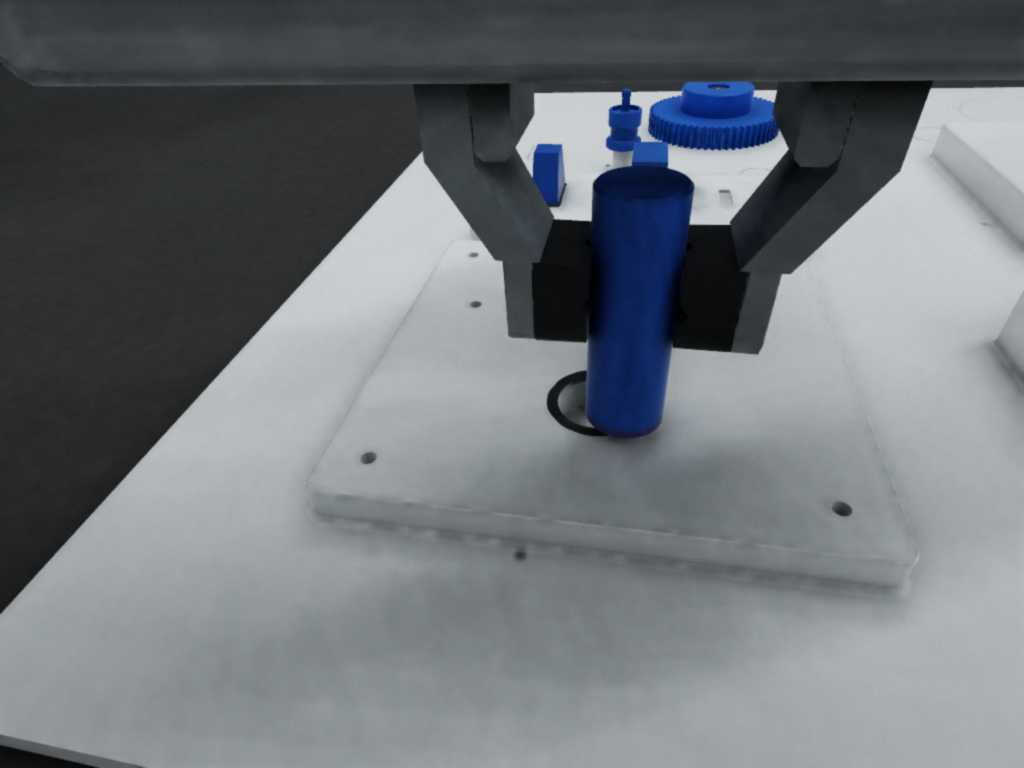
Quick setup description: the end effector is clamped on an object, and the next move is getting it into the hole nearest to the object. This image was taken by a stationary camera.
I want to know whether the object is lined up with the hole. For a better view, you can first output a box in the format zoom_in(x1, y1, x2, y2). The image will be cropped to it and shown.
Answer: zoom_in(430, 150, 810, 530)
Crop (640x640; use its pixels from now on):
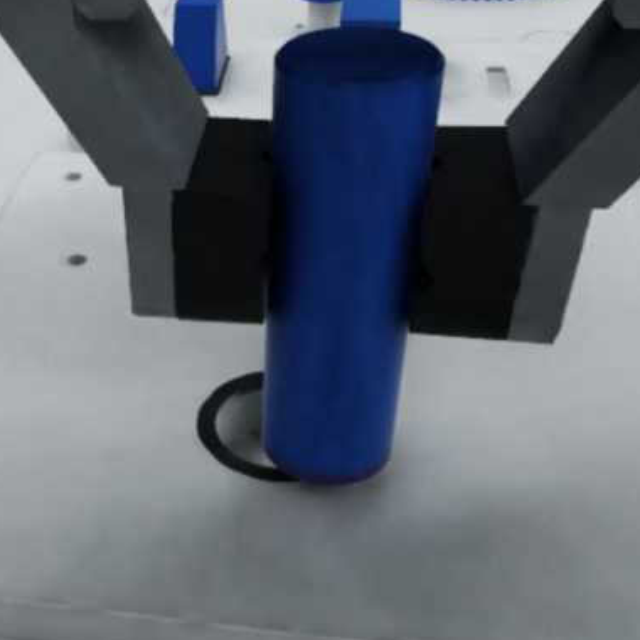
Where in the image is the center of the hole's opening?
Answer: (280, 423)
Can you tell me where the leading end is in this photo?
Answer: (326, 444)
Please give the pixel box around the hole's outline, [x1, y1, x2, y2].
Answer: [215, 382, 346, 467]
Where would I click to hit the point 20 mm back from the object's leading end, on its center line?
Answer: (337, 312)
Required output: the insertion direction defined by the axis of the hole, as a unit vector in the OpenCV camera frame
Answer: [0.06, 0.78, 0.63]
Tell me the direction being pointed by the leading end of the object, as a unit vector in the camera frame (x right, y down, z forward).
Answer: [0.05, 0.78, 0.62]
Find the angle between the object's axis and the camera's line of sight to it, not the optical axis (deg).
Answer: 49
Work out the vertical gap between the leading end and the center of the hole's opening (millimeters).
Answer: 1.5
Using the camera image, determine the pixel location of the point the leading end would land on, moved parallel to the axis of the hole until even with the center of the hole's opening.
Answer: (325, 453)
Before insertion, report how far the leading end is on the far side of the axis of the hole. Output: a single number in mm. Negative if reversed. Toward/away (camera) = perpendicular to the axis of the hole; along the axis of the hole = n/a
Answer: -5.3
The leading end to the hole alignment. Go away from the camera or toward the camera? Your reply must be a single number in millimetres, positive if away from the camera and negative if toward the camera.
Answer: 5.3
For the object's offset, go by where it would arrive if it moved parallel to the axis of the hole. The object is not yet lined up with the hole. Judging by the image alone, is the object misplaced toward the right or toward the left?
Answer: Toward the right
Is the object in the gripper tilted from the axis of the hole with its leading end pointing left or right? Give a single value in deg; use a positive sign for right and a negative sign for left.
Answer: 0
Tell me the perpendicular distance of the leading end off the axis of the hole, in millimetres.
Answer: 7.9
